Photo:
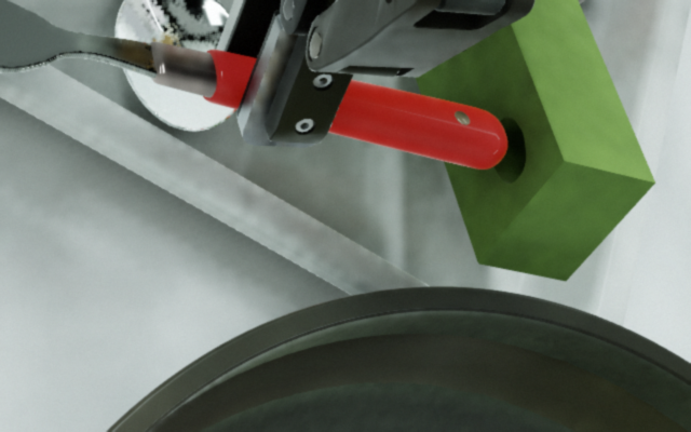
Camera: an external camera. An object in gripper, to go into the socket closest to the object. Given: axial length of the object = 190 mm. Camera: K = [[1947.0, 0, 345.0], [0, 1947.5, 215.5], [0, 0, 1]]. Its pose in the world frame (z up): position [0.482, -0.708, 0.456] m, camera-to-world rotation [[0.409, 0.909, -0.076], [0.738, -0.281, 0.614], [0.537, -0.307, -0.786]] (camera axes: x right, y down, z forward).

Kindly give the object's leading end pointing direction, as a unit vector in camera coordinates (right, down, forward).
[0.84, 0.17, 0.51]
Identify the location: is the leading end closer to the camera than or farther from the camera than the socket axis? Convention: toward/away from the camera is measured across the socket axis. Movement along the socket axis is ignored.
Closer
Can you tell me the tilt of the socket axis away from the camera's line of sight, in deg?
55°
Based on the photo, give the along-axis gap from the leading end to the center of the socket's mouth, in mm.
3.3 mm
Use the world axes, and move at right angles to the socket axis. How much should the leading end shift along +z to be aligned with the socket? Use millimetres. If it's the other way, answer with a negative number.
-1.8
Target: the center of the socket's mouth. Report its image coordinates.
x=508, y=150
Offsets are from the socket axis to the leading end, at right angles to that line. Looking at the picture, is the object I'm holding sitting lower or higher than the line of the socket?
higher
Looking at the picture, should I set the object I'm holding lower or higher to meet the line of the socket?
lower
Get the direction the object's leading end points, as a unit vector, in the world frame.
[0.46, 0.89, 0.00]
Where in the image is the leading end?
x=502, y=144
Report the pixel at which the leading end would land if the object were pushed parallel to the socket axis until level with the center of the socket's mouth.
x=512, y=146
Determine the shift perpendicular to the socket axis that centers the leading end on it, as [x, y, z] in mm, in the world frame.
[0.2, -0.1, -1.8]
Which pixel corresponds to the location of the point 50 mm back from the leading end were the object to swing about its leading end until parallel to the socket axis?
x=339, y=105
